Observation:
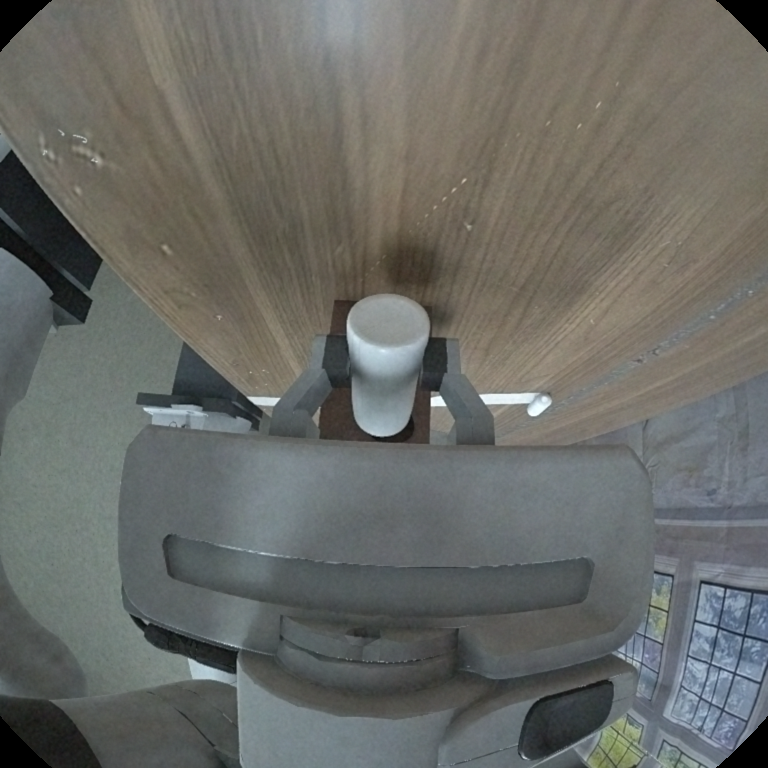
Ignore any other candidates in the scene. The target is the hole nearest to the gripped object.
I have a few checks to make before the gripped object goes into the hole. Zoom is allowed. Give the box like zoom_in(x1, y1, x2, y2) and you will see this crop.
zoom_in(260, 270, 470, 480)
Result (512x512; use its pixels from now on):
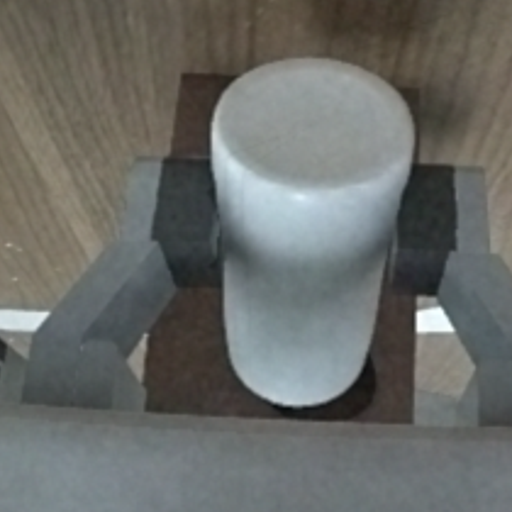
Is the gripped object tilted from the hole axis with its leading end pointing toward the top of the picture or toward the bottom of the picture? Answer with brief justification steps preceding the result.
Leading end at (297, 349)
50 mm back along its center line: (306, 226)
If it were straight, that would be at (304, 285)
The difference has a component of 61.7 px toward the top of the picture
At about 5.33 px/mm, that's 61.7 / 5.33 = 11.6 mm
Its back end leans asin(11.6 / 50) = 13° that way, so its leading end points toward the bottom of the picture
Final answer: Down
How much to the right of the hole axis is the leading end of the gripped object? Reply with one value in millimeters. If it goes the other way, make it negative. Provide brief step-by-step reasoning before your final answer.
Leading end at (297, 349), hole at (319, 366)
Gap along the axis ≈ 16.6 mm
Pushed straight in, it lands at (295, 364)
Its miss has a component of 23.8 px left
Scale that way ≈ 4.01 px/mm
Offset = 23.8 / 4.01 = 5.9 mm
Final answer: -5.9
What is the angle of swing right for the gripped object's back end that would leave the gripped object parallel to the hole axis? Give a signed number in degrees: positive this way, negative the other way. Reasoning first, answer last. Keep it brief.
Leading end at (297, 349)
50 mm back along its center line: (306, 226)
If it were straight, that would be at (304, 285)
The difference has a component of 2.3 px right
At about 5.64 px/mm, that's 2.3 / 5.64 = 0.4 mm
Its back end leans asin(0.4 / 50) = 0° that way
Final answer: 0
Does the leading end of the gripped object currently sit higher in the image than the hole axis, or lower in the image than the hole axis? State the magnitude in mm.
0.5 mm higher
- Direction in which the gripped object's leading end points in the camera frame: [-0.04, 0.52, 0.86]
